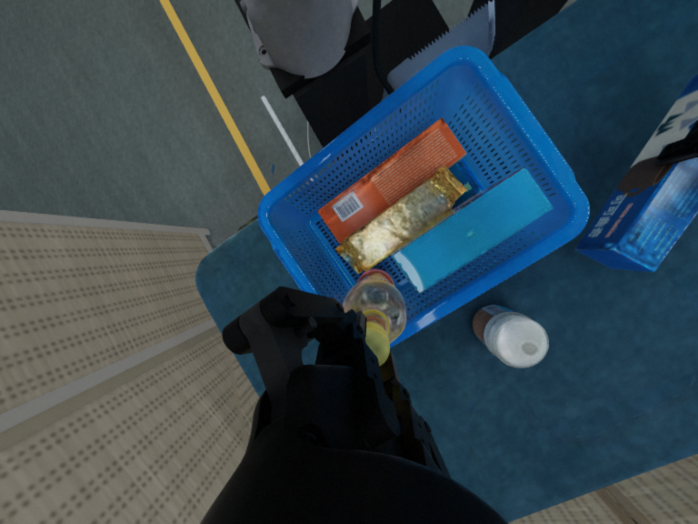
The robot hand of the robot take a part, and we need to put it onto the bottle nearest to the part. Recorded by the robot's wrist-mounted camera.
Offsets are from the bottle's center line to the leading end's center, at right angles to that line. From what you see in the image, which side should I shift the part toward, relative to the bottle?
The right
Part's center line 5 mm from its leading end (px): (368, 343)
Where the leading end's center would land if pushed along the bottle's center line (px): (370, 330)
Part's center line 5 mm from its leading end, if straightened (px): (368, 343)

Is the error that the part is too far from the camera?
No

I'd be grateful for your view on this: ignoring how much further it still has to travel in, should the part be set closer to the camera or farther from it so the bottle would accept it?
farther
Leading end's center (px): (369, 340)
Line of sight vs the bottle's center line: 22°
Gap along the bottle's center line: 20.1 mm

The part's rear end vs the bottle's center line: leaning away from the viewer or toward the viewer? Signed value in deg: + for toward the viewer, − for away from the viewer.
-2
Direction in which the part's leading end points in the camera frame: [0.13, -0.11, 0.99]
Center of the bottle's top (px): (372, 332)
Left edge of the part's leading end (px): (349, 337)
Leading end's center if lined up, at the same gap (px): (371, 342)
